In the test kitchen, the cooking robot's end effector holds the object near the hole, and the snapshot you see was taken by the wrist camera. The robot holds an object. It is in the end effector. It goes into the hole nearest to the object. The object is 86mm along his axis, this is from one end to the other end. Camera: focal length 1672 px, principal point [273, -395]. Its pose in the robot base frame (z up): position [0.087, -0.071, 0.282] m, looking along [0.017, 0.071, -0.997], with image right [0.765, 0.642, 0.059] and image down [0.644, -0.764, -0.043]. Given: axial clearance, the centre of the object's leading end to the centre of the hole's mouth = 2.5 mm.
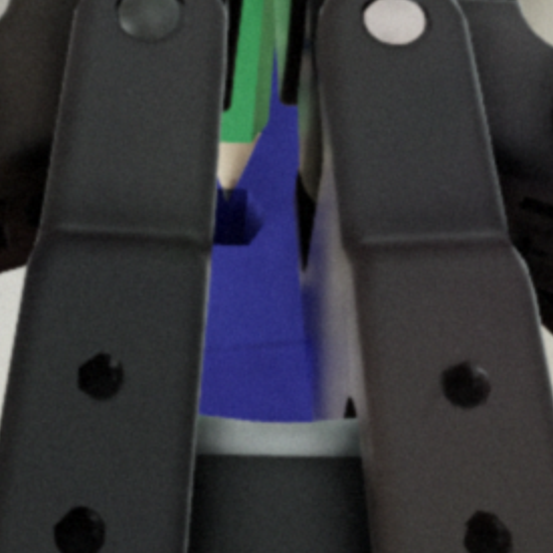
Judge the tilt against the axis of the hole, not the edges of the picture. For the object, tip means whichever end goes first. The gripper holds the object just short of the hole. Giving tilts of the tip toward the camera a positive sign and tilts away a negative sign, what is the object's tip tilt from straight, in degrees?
+9°
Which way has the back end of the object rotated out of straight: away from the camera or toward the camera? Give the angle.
Away from the camera, 9°
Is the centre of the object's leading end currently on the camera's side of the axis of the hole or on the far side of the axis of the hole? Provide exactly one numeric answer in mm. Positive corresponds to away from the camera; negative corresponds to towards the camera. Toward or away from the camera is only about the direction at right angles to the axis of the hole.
0
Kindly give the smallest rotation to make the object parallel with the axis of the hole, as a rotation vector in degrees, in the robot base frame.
[7, 5, 1]
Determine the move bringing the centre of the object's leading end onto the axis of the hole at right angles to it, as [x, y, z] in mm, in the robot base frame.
[0.3, 0.1, 0.1]
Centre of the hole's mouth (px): [229, 216]
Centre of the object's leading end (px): [227, 200]
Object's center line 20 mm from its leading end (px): [237, 58]
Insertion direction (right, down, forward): [-0.06, 0.85, 0.52]
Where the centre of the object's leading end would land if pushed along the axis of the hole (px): [226, 215]
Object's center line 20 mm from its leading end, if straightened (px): [235, 77]
